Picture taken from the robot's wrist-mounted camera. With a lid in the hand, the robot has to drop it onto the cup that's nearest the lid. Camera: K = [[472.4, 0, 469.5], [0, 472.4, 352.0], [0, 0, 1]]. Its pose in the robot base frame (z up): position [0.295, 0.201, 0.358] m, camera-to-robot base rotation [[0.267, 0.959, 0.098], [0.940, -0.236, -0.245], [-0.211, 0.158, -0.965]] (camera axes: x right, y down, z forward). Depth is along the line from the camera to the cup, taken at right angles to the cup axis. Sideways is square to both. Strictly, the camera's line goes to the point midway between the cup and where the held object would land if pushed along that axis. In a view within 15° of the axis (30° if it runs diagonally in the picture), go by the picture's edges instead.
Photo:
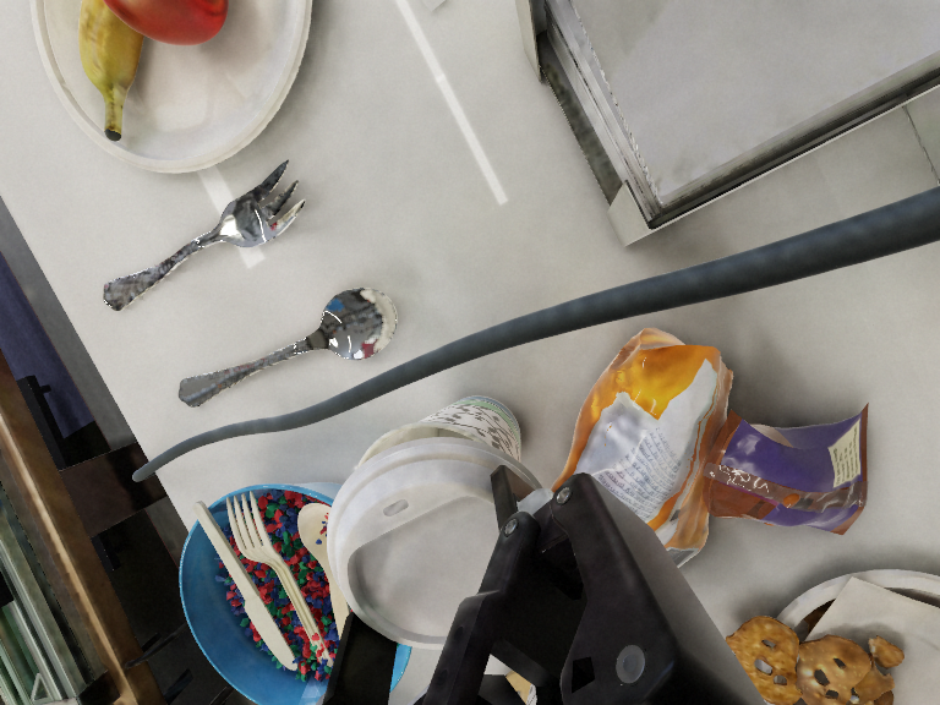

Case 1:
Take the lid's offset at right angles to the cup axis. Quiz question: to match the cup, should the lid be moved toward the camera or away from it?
Away from it
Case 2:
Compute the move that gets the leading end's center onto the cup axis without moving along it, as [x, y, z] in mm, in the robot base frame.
[4.4, -17.5, 0.0]
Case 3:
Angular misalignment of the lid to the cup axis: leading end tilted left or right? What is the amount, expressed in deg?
Left, 16°
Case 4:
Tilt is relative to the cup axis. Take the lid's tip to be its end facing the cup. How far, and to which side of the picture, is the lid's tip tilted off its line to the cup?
16° to the left
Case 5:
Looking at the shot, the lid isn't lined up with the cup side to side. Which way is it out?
Right
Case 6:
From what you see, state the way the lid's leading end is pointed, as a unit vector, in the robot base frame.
[-0.20, -0.20, -0.96]
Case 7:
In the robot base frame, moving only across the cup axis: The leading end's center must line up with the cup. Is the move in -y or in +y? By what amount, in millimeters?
-y, 18 mm
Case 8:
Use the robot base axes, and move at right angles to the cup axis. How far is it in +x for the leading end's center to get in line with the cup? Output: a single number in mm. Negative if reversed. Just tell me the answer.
4
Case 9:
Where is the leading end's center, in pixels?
(442, 540)
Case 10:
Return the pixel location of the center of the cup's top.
(433, 509)
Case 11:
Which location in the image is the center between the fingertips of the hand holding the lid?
(441, 540)
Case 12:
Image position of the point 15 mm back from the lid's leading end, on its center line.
(441, 567)
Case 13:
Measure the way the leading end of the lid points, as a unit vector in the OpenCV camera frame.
[-0.04, -0.30, 0.95]
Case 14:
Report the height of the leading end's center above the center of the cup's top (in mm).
40 mm
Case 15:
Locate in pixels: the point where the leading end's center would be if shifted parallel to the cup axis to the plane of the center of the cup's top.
(464, 495)
